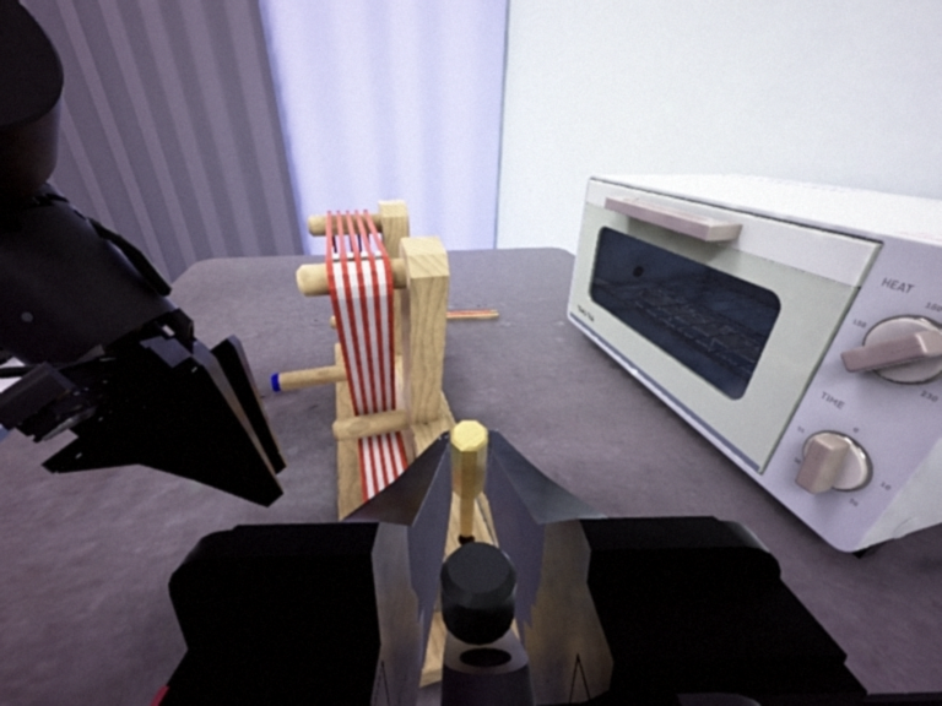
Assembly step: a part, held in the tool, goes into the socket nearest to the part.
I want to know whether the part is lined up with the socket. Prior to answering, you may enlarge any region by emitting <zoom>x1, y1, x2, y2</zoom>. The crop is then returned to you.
<zoom>420, 430, 550, 560</zoom>
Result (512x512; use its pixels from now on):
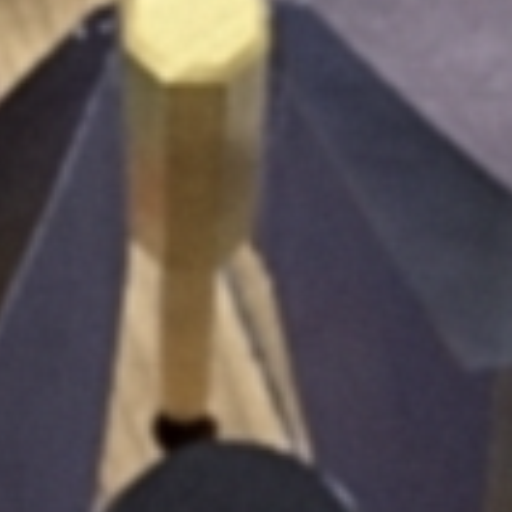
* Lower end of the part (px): [184, 398]
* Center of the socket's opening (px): [184, 429]
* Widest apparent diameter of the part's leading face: 53 px
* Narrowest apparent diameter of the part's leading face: 52 px
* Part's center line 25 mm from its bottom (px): [187, 299]
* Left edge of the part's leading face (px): [157, 398]
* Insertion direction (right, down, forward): [-0.02, 0.87, 0.49]
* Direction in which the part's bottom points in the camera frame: [-0.02, 0.72, 0.70]
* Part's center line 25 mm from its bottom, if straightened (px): [188, 244]
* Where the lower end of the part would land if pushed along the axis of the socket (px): [183, 428]
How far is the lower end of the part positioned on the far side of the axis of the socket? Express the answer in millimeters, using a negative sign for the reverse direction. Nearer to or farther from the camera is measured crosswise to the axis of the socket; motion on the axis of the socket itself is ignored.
0
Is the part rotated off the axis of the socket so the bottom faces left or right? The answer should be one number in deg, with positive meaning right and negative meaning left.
0
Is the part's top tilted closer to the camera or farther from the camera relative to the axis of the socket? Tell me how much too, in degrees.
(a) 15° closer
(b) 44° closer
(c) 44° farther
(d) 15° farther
a
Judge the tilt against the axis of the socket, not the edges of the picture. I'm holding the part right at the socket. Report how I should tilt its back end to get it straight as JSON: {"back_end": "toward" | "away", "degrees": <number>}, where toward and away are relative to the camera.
{"back_end": "away", "degrees": 15}
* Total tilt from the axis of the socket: 15°
